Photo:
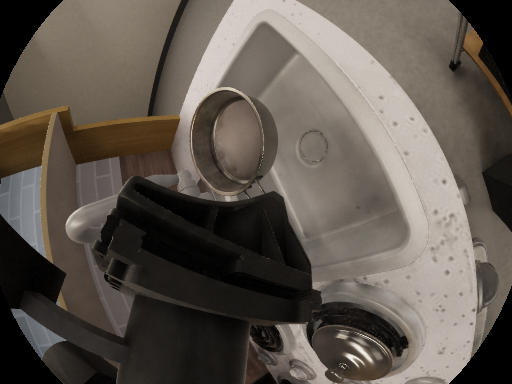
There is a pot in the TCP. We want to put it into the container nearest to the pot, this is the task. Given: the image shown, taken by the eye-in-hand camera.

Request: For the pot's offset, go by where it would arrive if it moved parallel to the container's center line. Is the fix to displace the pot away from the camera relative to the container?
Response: No
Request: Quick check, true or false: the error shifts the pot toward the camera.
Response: False
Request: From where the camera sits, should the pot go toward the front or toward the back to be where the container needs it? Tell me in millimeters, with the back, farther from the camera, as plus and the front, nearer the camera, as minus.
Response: -26.4 mm
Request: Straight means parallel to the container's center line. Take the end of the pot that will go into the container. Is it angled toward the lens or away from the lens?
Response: Away from the lens
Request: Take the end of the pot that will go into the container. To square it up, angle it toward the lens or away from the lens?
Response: Toward the lens
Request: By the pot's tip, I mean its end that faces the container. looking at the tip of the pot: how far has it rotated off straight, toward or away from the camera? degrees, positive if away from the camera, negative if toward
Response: +10°
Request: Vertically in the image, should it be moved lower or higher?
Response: Lower
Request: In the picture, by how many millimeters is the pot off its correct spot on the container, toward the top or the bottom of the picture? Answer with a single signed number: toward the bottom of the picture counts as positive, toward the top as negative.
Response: -7.9 mm
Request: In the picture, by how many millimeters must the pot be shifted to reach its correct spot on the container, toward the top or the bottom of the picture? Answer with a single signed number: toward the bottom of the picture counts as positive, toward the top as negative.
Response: +7.9 mm
